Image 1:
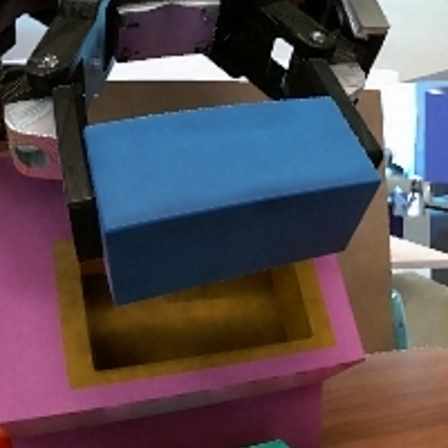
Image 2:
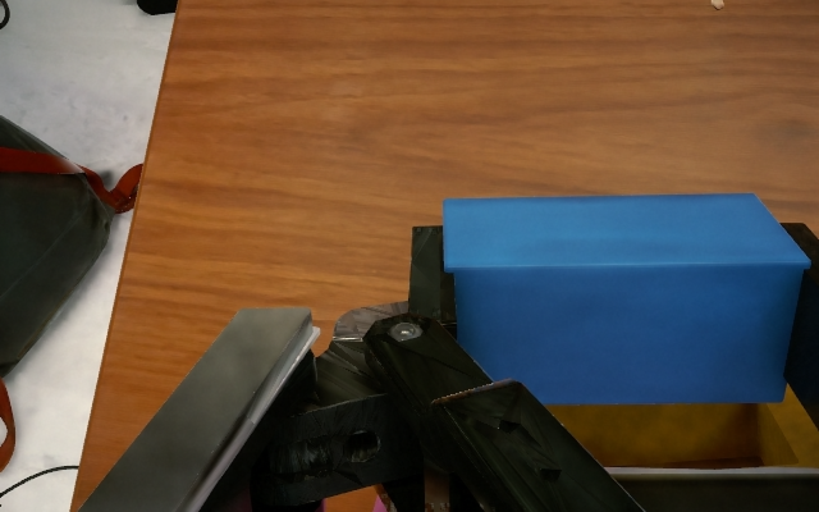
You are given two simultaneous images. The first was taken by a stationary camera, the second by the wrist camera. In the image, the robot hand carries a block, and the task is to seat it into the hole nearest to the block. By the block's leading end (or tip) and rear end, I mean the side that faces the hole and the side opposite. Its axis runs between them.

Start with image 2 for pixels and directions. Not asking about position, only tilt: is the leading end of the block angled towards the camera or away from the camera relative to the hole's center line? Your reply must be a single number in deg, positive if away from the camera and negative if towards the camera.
10

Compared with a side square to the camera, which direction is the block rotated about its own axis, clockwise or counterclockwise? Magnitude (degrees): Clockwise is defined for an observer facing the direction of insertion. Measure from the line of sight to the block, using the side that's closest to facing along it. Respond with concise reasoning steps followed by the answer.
Across its leading end, its midline runs from (444, 362) to (758, 359)
Square to the camera, that would run from (447, 344) to (765, 378)
So it's rolled about 12° counterclockwise
Answer: Counterclockwise, 12 degrees

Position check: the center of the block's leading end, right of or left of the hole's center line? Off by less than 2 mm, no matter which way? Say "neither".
neither

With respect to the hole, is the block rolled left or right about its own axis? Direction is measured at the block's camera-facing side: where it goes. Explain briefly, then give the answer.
Across its leading end, its midline runs from (444, 362) to (758, 359)
Matched to the hole, that would run from (444, 354) to (762, 367)
So it's rolled about 5° right
Answer: Right

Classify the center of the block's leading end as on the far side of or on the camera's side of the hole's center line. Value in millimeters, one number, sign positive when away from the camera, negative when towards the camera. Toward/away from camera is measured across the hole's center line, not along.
-9.8

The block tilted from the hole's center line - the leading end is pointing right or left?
Left
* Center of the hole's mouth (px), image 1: (198, 296)
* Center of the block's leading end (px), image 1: (219, 230)
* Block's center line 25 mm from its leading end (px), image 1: (232, 161)
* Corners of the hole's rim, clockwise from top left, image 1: (78, 250), (286, 236), (314, 337), (94, 371)
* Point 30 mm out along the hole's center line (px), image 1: (230, 250)
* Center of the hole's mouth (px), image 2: (615, 434)
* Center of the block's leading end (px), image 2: (600, 361)
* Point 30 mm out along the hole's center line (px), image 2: (601, 299)
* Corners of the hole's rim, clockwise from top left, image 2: (467, 410), (756, 386), (800, 463), (456, 487)
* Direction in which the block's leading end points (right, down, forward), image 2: [0.03, 0.89, 0.45]
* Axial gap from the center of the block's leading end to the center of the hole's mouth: 21.0 mm
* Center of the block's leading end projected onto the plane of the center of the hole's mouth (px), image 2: (610, 458)
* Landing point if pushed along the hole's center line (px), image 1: (198, 264)

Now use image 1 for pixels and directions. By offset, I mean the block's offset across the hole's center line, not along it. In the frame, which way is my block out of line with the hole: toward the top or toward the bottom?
top

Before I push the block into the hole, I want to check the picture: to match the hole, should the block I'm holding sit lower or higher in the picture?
lower
